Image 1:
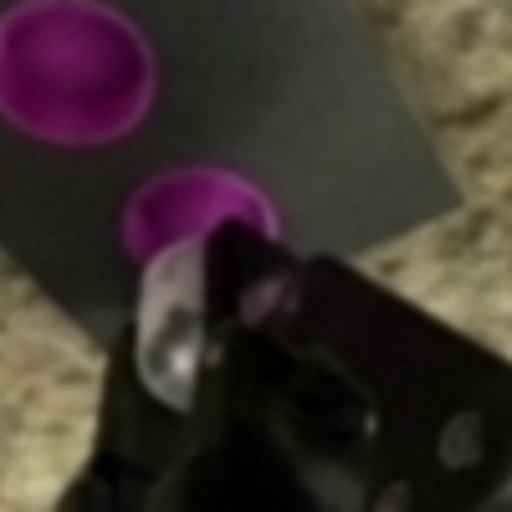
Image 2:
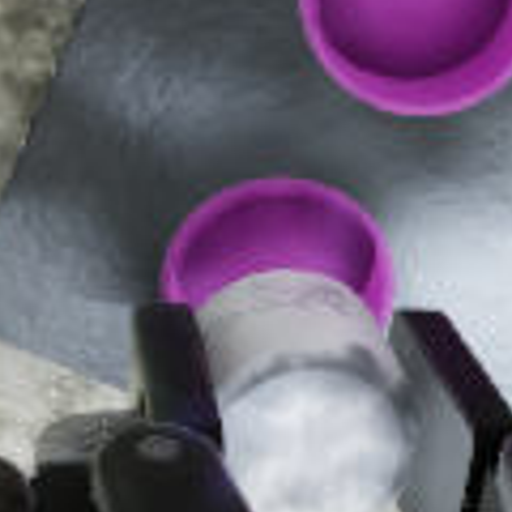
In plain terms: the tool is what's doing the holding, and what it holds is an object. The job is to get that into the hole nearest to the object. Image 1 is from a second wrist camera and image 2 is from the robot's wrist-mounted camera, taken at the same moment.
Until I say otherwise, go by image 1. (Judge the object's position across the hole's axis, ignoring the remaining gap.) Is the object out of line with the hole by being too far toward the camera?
No
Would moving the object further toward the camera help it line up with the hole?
Yes
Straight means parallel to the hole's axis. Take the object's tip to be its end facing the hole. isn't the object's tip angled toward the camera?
no
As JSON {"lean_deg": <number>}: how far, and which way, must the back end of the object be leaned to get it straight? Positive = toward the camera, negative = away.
{"lean_deg": -5}
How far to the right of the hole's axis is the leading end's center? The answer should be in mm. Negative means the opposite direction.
4
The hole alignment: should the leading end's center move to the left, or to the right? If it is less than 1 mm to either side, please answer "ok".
left
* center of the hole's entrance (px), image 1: (198, 231)
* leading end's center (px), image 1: (211, 292)
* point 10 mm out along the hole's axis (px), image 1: (196, 261)
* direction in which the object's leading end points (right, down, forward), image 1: [-0.04, -0.50, 0.86]
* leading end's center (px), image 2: (279, 370)
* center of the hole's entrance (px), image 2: (278, 289)
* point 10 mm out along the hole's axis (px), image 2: (282, 319)
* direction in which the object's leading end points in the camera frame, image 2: [0.02, -0.37, 0.93]
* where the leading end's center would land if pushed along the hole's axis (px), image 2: (274, 317)
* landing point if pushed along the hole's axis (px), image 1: (213, 241)
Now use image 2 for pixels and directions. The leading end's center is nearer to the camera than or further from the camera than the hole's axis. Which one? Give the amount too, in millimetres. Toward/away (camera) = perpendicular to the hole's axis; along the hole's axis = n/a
4 mm further
